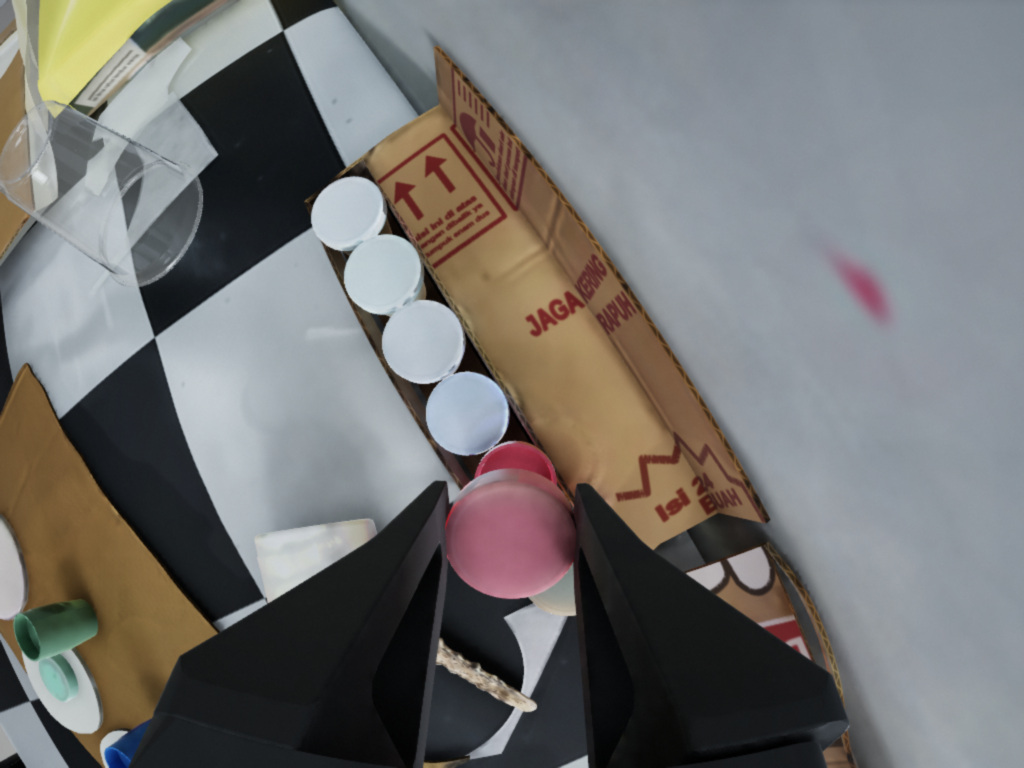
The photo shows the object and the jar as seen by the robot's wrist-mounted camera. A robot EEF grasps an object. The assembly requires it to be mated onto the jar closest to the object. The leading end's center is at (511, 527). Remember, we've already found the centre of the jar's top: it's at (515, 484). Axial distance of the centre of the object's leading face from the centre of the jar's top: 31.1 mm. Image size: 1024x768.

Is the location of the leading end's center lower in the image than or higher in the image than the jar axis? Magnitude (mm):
7.4 mm lower
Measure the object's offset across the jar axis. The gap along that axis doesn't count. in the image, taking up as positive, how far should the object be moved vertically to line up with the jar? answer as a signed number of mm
+7.4 mm
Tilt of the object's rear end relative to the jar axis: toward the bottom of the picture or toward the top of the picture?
down
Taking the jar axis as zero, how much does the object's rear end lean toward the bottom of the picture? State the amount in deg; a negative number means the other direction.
14
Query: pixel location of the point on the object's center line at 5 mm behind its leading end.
(511, 536)
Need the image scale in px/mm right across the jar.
3.3
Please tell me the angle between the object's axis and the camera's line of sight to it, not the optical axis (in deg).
25
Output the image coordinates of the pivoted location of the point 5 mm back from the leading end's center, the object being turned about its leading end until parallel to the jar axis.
(511, 531)
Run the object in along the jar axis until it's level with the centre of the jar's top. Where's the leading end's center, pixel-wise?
(512, 509)
